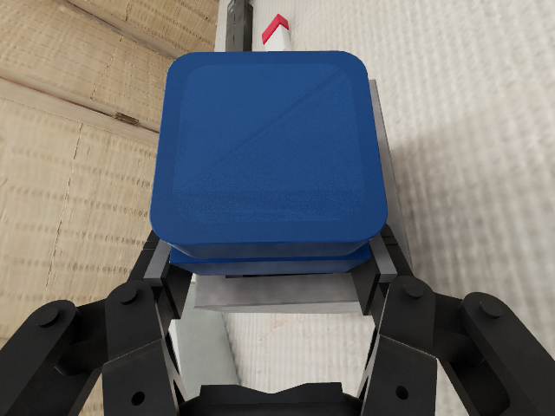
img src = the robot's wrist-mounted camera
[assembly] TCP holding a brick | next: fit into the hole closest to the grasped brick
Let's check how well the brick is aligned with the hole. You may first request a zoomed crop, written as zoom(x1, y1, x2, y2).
zoom(130, 90, 430, 390)
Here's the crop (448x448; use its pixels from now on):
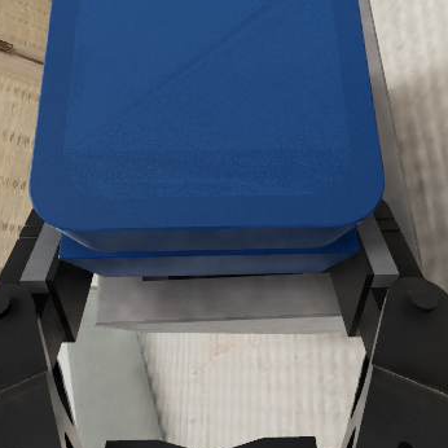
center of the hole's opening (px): (243, 175)
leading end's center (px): (210, 172)
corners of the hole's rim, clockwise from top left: (148, 98), (332, 82), (359, 271), (142, 281)
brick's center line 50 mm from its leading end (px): (206, 91)
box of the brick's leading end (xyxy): [102, 81, 321, 277]
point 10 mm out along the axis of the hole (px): (241, 163)
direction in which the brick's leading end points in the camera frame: [0.00, 0.32, 0.95]
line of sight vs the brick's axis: 19°
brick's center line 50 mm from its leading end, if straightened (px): (178, 80)
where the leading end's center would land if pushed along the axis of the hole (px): (213, 178)
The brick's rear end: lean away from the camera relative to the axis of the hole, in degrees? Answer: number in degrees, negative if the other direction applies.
-4
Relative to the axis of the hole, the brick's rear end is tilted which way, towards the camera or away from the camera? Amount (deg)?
towards, 4°
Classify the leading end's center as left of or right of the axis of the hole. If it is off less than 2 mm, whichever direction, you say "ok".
left
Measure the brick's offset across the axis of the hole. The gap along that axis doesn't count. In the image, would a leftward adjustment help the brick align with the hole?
No
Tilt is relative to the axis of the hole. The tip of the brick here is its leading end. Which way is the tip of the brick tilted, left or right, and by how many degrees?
Left, 6 degrees
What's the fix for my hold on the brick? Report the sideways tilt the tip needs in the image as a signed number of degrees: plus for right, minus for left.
6°
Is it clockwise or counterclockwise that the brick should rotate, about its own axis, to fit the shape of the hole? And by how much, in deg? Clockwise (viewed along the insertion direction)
counterclockwise, 1°
